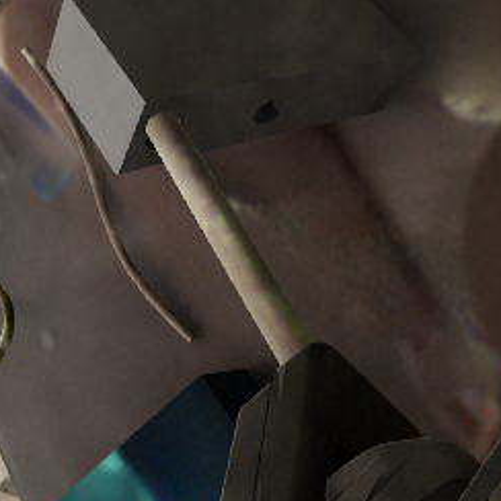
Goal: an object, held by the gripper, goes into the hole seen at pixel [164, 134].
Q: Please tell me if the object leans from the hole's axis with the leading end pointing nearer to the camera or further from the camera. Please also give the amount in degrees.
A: Further, 10 degrees

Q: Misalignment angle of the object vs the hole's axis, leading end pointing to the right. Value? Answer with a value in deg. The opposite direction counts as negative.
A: 4

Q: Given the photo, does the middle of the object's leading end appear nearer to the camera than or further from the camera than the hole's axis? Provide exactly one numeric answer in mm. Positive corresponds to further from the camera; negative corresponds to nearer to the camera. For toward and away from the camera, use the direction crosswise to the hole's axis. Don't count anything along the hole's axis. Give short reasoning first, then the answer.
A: Leading end at (161, 123), hole at (164, 134)
Gap along the axis ≈ 3.2 mm
Pushed straight in, it lands at (151, 110)
Its miss has a component of 27.2 px nearer to the camera
Scale that way ≈ 3.05 px/mm
Offset = 27.2 / 3.05 = 8.9 mm
Answer: -8.9
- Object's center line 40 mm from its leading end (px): (276, 318)
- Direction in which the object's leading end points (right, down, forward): [-0.47, -0.80, 0.38]
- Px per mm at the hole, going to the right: 5.8
